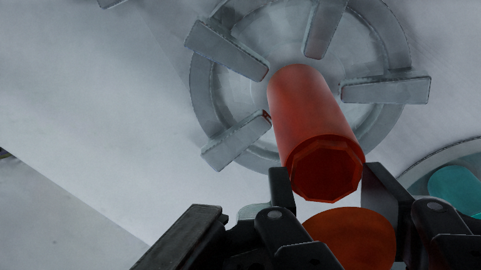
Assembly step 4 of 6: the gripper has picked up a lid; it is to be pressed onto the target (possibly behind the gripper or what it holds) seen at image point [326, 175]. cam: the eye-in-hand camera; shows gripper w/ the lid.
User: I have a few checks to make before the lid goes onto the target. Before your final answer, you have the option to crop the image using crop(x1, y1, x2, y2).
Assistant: crop(240, 60, 450, 270)
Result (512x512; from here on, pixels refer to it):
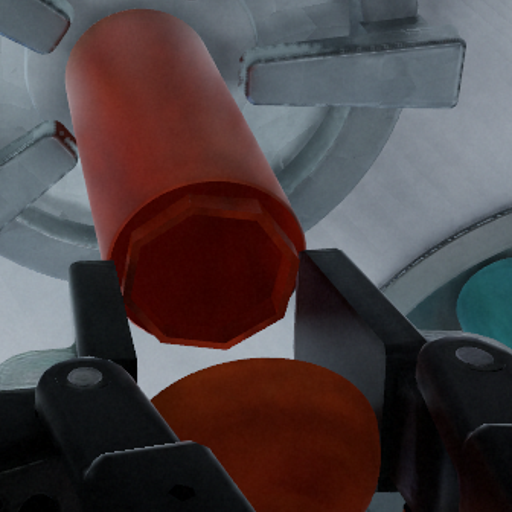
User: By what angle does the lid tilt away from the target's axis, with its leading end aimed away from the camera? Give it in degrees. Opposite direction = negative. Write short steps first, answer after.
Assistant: Leading end at x=246, y=450
10 mm back along its center line: x=263, y=509
If it were straight, that would be at x=260, y=506
The difference has a component of 3.5 px further from the camera
At about 5.57 px/mm, that's 3.5 / 5.57 = 0.6 mm
Its rear end leans asin(0.6 / 10) = 3° that way, so its leading end points nearer to the camera
Answer: -3
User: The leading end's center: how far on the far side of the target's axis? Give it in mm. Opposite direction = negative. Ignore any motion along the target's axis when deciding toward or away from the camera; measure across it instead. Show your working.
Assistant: Leading end at x=246, y=450, target at x=210, y=281
Gap along the axis ≈ 34.6 mm
Pushed straight on, it lands at x=212, y=302
Its miss has a component of 21.6 px further from the camera
Scale that way ≈ 4.9 px/mm
Offset = 21.6 / 4.9 = 4.4 mm
Answer: 4.4
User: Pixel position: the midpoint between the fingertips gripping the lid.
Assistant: x=202, y=307
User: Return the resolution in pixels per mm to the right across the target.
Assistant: 6.1
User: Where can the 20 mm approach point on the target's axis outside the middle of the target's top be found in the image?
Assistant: x=228, y=357
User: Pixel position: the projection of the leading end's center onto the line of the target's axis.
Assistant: x=244, y=426
